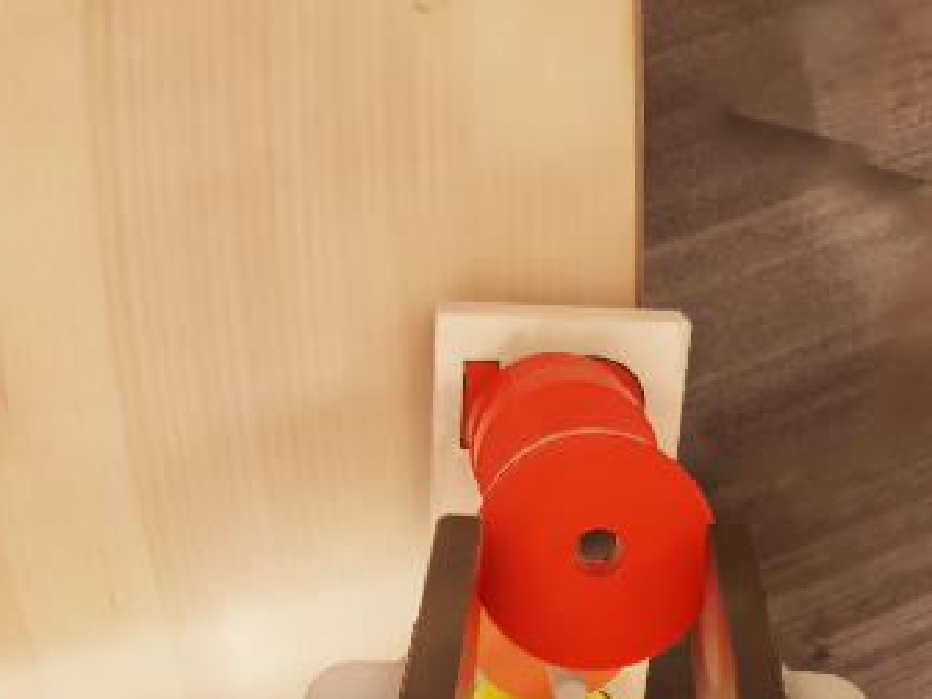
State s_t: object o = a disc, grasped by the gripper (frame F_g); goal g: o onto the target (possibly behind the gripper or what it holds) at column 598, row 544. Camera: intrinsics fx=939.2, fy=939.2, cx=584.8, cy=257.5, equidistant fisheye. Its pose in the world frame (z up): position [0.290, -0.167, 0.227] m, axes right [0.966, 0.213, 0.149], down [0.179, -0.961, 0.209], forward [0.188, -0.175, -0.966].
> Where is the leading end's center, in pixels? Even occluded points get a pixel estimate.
(591, 542)
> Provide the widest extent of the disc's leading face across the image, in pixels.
233 px
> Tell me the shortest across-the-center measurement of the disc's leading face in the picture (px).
223 px
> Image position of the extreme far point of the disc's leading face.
(625, 646)
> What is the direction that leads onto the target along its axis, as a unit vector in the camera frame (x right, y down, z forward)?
[-0.15, -0.21, 0.97]
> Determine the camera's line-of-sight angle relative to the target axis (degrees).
31°
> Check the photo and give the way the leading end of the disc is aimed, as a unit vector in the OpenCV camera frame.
[-0.04, 0.10, 0.99]
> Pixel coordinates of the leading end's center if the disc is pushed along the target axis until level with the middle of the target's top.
(583, 518)
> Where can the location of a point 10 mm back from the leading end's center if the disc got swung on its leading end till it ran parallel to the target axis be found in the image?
(602, 575)
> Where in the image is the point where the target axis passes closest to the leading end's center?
(606, 569)
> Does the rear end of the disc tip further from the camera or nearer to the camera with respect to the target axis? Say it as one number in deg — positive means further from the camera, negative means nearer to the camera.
-19
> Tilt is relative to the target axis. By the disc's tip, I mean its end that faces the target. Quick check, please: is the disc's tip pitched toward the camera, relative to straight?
No
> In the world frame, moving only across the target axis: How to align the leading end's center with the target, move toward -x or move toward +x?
+x
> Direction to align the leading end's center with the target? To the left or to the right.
right
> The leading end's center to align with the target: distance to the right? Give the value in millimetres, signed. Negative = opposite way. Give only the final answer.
1
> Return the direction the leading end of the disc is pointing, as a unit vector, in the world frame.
[0.17, -0.28, -0.95]
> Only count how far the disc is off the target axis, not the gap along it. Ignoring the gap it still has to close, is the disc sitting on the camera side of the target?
Yes
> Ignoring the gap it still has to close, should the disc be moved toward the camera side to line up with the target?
No
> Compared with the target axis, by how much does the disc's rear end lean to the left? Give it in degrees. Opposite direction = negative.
1
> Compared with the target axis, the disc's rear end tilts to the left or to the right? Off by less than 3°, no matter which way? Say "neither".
neither
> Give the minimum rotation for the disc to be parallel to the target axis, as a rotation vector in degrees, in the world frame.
[16, 10, 0]
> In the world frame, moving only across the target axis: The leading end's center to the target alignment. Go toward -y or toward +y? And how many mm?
-y, 5 mm
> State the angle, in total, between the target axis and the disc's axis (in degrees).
19°
